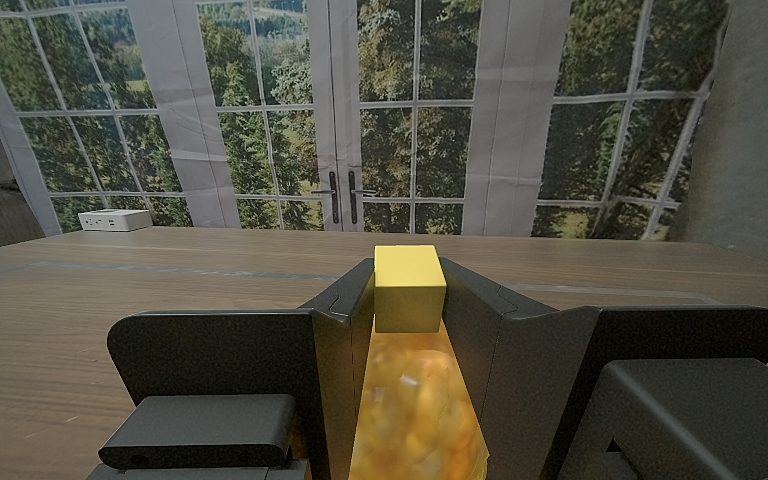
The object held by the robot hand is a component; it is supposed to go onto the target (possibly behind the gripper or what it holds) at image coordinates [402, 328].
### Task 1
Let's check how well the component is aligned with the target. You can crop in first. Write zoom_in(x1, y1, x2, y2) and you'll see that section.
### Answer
zoom_in(330, 230, 480, 380)
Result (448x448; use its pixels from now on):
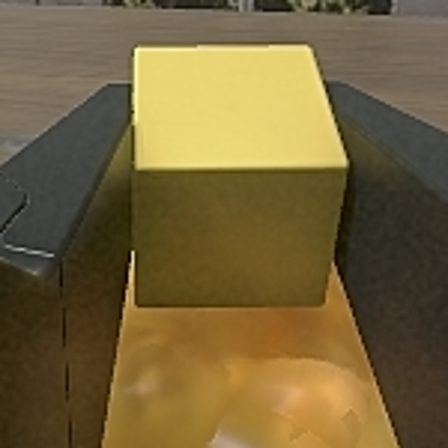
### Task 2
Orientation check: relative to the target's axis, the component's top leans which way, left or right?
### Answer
right
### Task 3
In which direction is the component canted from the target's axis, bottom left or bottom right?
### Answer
left
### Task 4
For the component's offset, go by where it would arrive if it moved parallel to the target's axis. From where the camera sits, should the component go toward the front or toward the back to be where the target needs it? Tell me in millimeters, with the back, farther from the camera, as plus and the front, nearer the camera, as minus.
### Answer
-5.8 mm
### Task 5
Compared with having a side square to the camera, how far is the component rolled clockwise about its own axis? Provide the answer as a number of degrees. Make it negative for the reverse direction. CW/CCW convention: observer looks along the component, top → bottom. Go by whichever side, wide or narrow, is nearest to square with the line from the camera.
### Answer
-8
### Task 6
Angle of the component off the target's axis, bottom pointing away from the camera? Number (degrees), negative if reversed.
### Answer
15
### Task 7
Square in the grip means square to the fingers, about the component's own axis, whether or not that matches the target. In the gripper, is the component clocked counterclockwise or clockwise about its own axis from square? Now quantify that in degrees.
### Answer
0 degrees
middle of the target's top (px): (216, 295)
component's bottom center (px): (222, 237)
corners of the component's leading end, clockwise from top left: (136, 177), (295, 176), (325, 309), (134, 311)
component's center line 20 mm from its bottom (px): (229, 127)
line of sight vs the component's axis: 43 degrees
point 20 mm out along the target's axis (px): (218, 162)
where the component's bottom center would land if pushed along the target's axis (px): (221, 271)
